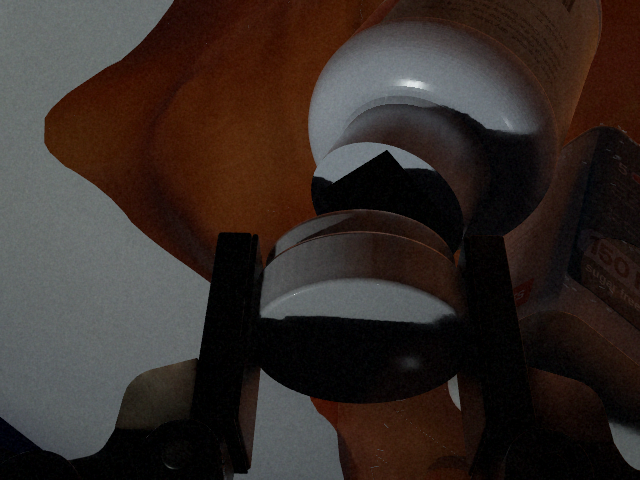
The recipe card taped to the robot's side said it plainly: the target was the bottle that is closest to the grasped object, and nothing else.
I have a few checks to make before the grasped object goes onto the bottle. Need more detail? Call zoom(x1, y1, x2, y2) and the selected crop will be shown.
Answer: zoom(240, 80, 550, 390)
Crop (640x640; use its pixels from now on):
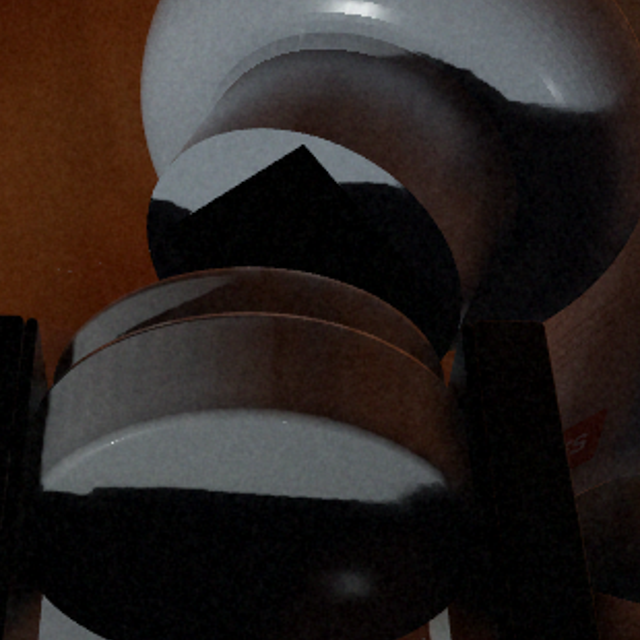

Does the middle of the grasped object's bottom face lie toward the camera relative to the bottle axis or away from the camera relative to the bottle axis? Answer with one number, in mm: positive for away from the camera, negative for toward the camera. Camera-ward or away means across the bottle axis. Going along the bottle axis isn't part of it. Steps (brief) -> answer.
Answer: Leading end at [247, 403], bottle at [297, 272]
Gap along the axis ≈ 12.0 mm
Pushed straight on, it lands at [293, 323]
Its miss has a component of 45.6 px away from the camera
Scale that way ≈ 7.36 px/mm
Offset = 45.6 / 7.36 = 6.2 mm
=> +6.2

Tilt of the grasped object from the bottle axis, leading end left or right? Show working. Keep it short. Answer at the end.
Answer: Leading end at [247, 403]
10 mm back along its center line: [247, 492]
If it were straight, that would be at [204, 477]
The difference has a component of 44.5 px right
At about 11.39 px/mm, that's 44.5 / 11.39 = 3.9 mm
Its tail end leans asin(3.9 / 10) = 23° that way, so its leading end points left
=> left
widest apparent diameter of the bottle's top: 337 px
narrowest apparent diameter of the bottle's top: 244 px
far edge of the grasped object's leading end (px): [187, 508]
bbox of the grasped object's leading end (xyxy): [52, 267, 445, 513]
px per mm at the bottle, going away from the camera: 7.6
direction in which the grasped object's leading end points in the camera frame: [0.04, -0.75, 0.66]
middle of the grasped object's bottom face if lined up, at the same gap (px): [249, 352]
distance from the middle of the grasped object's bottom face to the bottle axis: 6.6 mm
